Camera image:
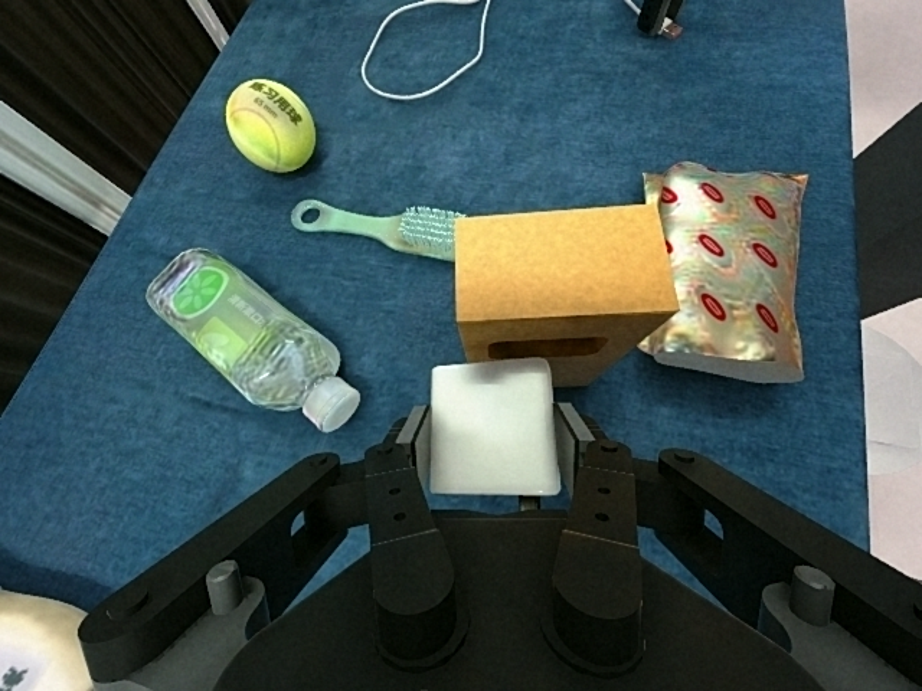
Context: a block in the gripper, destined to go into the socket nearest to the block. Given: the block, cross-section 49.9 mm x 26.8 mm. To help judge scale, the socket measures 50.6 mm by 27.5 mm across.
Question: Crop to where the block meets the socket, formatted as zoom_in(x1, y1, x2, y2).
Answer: zoom_in(220, 200, 640, 620)
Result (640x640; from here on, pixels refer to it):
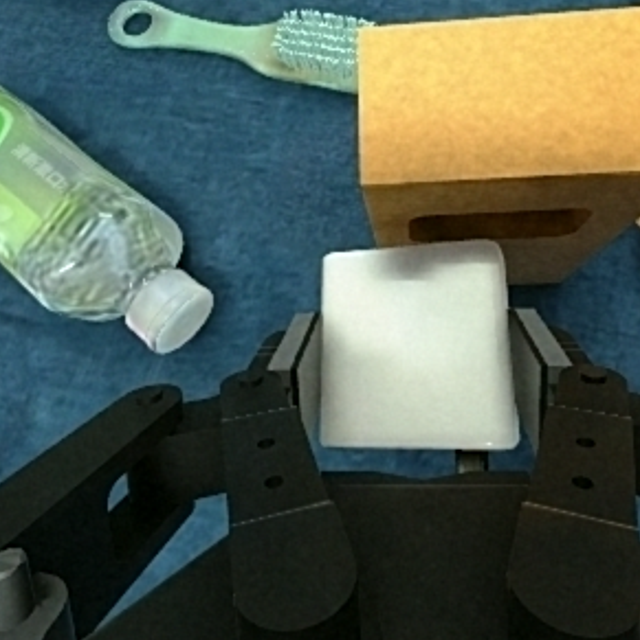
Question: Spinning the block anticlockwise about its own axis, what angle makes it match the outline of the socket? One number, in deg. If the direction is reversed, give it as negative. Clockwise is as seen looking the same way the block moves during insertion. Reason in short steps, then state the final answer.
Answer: Across its leading end, its midline runs from [333, 263] to [501, 249]
Matched to the socket, that would run from [328, 259] to [501, 253]
So it's rolled about 13° anticlockwise
Final answer: -13
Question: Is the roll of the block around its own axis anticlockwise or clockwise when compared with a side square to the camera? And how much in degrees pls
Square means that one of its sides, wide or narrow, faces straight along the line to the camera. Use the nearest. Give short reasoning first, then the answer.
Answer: Across its leading end, its midline runs from [333, 263] to [501, 249]
Square to the camera, that would run from [328, 259] to [500, 253]
So it's rolled about 13° anticlockwise
Final answer: Anticlockwise, 13°
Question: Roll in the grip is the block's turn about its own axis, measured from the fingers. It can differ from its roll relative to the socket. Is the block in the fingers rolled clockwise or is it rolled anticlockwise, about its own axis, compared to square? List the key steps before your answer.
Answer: Across its leading end, its midline runs from [333, 263] to [501, 249]
Square in the fingers, that would run from [328, 258] to [500, 254]
So it's rolled about 14° anticlockwise
Final answer: Anticlockwise
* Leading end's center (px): [413, 256]
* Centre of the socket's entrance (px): [495, 227]
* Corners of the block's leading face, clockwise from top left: [315, 253], [496, 236], [505, 259], [348, 272]
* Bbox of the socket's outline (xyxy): [407, 207, 599, 243]
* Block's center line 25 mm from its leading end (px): [416, 344]
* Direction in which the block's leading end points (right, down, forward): [-0.01, -0.95, 0.30]
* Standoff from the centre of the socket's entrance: 8.0 mm
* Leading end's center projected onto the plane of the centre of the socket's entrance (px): [412, 230]
